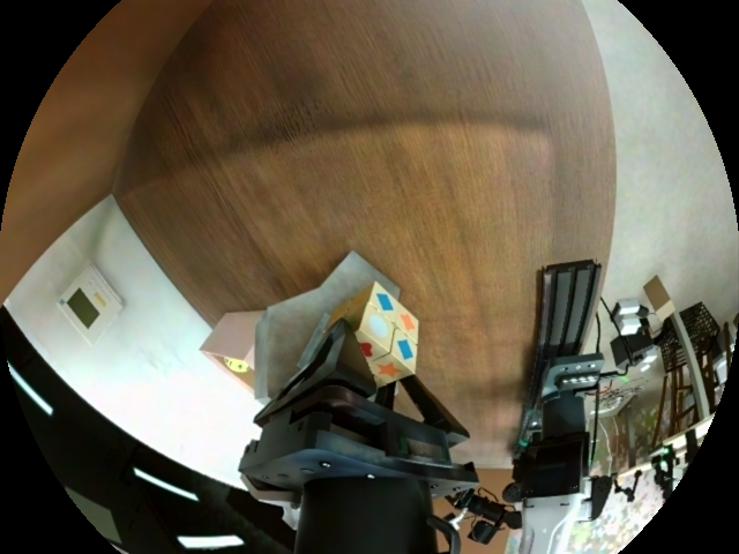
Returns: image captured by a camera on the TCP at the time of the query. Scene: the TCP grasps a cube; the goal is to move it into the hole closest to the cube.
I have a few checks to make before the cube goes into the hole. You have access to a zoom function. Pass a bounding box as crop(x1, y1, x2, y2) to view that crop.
crop(220, 280, 410, 470)
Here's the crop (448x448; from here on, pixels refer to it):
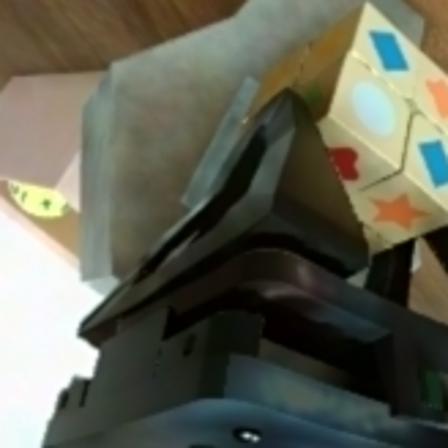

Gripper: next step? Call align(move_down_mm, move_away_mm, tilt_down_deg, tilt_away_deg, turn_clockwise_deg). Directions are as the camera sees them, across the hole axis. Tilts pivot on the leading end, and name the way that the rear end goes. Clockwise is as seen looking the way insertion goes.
align(0.1, -2.9, 2, -12, -1)

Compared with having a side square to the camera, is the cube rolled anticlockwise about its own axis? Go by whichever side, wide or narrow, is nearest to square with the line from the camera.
yes

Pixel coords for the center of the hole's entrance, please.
(279, 177)

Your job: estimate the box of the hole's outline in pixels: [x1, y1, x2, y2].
[179, 75, 361, 281]

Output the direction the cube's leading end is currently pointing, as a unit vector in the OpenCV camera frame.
[-0.69, 0.52, 0.51]

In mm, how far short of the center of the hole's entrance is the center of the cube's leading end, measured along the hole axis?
8 mm

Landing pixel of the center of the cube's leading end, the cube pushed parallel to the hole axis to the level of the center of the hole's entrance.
(285, 173)
